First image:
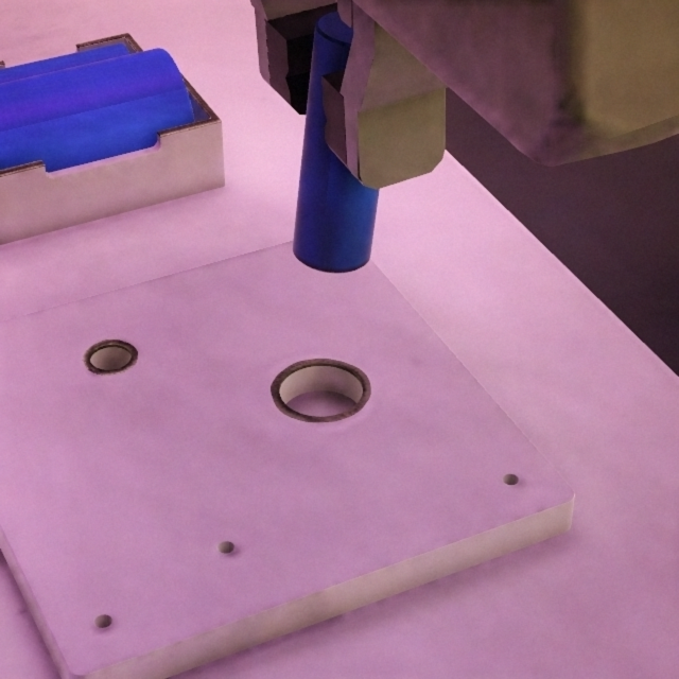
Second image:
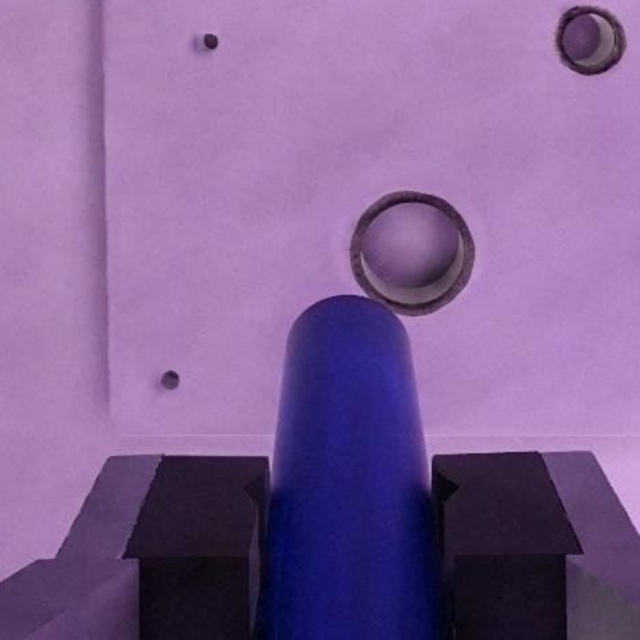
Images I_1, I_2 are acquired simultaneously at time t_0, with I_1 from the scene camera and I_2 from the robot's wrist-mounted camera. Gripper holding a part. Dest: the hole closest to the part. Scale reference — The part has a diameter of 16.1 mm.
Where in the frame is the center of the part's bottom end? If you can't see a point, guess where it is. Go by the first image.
(331, 253)
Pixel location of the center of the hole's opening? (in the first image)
(321, 389)
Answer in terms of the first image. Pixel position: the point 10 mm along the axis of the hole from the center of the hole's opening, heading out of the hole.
(320, 354)
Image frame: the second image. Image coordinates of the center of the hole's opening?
(412, 254)
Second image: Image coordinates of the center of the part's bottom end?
(348, 351)
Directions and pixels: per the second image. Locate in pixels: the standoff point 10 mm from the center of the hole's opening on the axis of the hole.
(416, 273)
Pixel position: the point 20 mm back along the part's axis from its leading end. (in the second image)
(349, 460)
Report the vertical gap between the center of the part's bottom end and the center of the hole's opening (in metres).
0.045
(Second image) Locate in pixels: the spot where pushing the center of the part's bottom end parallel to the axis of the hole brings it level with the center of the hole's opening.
(349, 240)
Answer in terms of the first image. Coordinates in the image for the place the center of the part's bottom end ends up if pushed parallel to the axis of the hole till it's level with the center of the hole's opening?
(332, 422)
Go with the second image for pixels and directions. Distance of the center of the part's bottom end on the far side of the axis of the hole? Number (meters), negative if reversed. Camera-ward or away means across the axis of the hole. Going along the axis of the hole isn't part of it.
-0.004
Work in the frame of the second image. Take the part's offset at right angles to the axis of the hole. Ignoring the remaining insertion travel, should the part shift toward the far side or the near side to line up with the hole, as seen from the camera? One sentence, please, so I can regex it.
It should shift toward the far side.
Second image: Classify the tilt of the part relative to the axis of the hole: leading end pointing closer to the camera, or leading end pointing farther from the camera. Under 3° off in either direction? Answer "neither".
Closer
